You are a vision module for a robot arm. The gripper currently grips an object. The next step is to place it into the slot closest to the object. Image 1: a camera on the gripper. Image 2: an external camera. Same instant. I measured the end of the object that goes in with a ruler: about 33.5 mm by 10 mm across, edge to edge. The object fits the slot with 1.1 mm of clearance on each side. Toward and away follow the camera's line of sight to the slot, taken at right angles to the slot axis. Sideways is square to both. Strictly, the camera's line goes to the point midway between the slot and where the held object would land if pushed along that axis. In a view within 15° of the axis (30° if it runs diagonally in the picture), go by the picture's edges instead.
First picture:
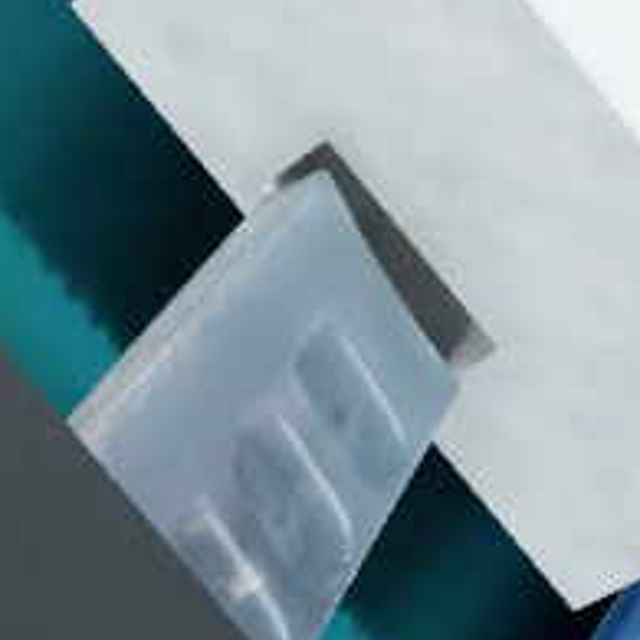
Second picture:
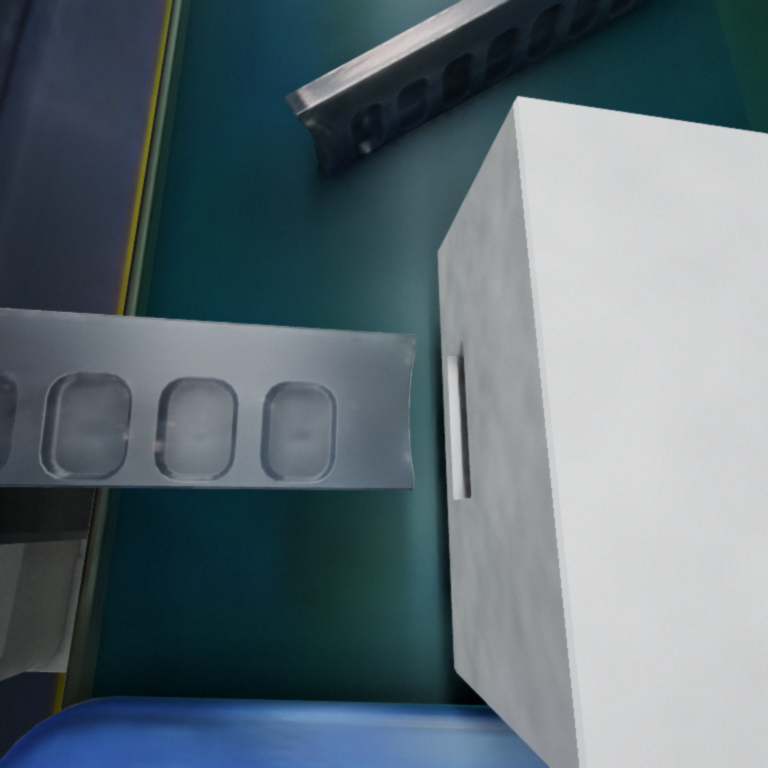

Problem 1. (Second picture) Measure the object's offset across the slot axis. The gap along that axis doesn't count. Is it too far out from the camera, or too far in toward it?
Too far in toward the camera, 2.8 mm.
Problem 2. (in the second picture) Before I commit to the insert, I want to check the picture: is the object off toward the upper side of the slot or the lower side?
It's off toward the upper side in the picture.
